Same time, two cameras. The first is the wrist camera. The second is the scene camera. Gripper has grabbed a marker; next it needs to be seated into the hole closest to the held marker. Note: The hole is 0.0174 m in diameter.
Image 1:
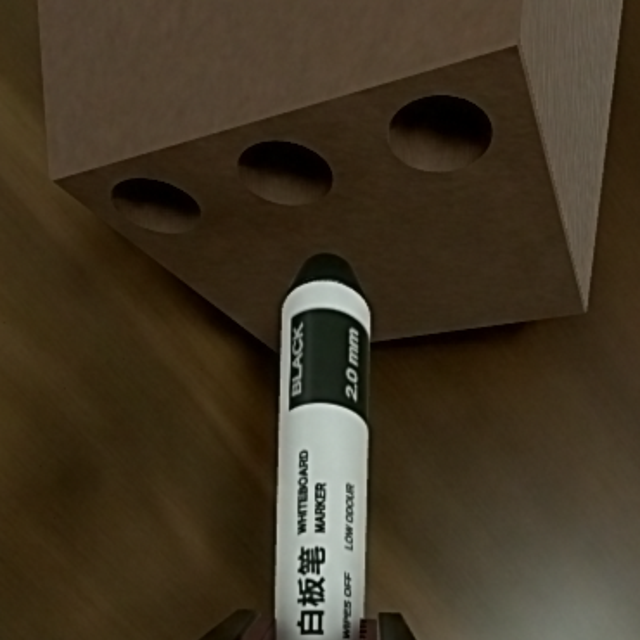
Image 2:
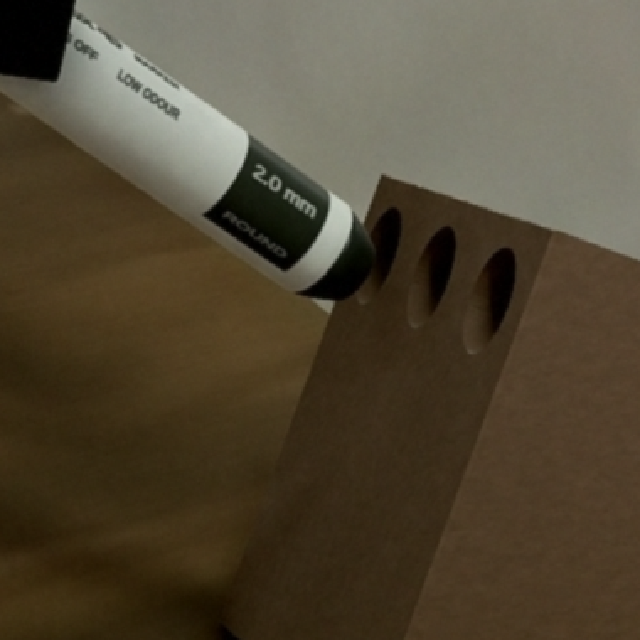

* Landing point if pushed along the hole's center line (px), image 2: (437, 303)
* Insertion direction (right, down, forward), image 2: [0.89, 0.31, 0.32]
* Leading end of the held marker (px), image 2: (354, 274)
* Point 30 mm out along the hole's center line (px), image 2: (264, 216)
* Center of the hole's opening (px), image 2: (431, 276)

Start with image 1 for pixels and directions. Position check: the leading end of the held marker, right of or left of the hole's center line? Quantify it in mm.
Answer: 8.1 mm right
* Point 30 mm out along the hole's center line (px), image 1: (283, 364)
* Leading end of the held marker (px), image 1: (327, 274)

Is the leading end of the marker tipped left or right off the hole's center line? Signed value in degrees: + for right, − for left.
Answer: 0
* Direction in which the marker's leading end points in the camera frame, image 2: [0.74, 0.51, 0.45]
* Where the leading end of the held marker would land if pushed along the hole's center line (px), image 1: (329, 179)
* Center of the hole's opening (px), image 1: (285, 175)
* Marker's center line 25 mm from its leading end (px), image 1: (324, 406)
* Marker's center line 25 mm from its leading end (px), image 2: (236, 190)

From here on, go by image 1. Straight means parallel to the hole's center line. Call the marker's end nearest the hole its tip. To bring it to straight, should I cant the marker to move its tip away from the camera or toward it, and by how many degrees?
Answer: Tip toward the camera, 16°

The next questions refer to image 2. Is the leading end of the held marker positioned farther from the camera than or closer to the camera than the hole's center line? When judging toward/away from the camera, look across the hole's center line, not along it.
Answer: Closer

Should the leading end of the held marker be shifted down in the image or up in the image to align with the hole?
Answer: Up
